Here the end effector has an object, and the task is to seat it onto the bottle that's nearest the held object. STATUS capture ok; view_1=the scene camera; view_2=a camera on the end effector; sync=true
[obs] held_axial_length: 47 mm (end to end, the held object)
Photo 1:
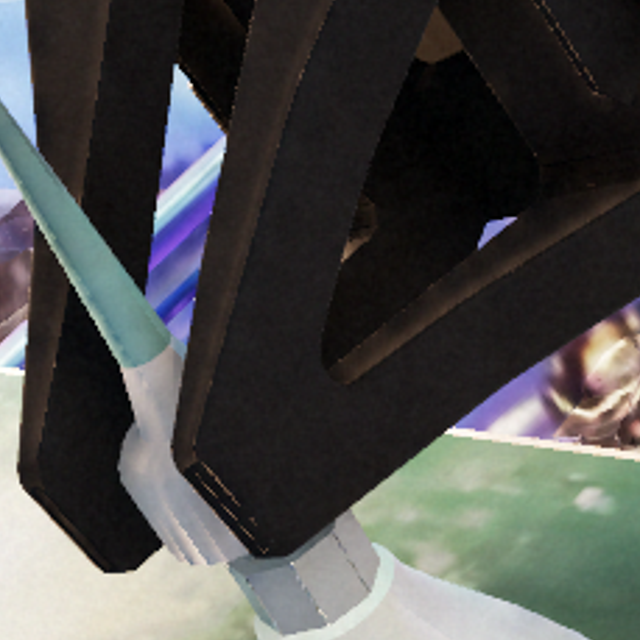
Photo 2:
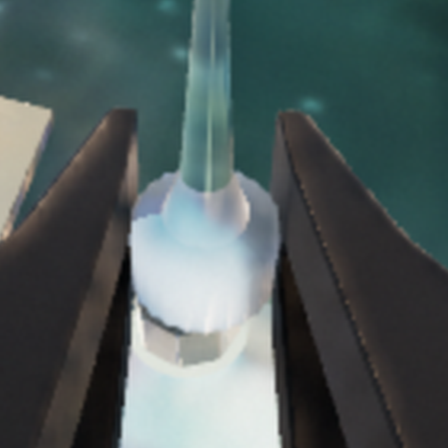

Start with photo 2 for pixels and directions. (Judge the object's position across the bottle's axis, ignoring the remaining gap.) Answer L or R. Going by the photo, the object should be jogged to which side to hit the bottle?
L

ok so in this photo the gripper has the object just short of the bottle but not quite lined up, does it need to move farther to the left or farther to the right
farther to the left
